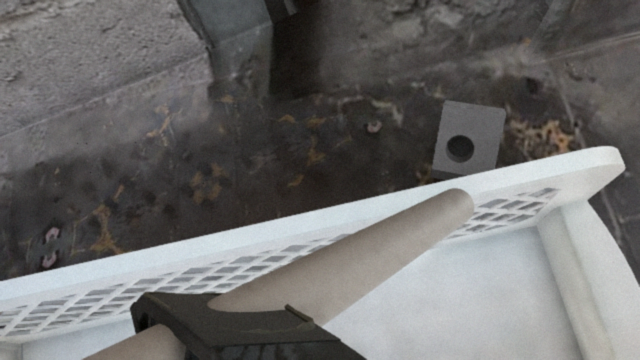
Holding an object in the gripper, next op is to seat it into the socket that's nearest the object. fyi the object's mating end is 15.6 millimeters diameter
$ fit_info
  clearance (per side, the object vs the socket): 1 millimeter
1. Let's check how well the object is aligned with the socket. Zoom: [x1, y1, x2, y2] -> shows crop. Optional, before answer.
[370, 100, 550, 280]
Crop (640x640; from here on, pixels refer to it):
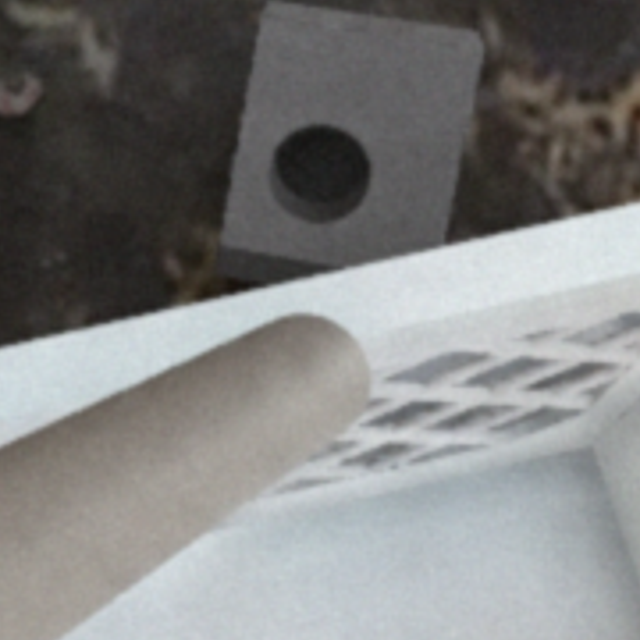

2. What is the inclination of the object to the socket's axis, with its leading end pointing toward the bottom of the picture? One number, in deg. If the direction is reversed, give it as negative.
+5

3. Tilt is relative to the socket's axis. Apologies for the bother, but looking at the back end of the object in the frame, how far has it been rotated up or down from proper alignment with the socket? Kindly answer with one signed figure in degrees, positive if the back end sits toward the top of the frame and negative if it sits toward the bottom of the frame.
+5°

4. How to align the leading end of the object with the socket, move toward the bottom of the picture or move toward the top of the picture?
Up

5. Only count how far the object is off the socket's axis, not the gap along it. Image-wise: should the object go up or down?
Up

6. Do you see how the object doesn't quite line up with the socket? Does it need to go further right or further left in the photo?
It needs to go further left.

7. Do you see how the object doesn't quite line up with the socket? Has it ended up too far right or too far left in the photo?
It's ended up too far right.

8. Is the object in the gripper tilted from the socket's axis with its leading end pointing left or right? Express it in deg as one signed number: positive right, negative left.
+13

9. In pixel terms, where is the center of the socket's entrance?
(319, 174)

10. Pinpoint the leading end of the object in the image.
(305, 378)

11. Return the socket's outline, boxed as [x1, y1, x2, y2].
[268, 125, 370, 223]

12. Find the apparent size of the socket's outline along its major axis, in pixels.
102 px

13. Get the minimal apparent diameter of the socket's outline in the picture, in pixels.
97 px

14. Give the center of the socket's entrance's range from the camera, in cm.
35.6 cm

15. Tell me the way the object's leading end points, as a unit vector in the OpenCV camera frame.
[0.48, -0.12, 0.87]

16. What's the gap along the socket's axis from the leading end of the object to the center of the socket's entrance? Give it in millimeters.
Can't tell exactly when looking along the axis: roughly 94 to 130 mm. A side view would settle it.

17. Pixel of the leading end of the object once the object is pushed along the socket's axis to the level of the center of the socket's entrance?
(332, 191)

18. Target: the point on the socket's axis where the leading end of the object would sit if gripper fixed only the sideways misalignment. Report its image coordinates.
(286, 351)
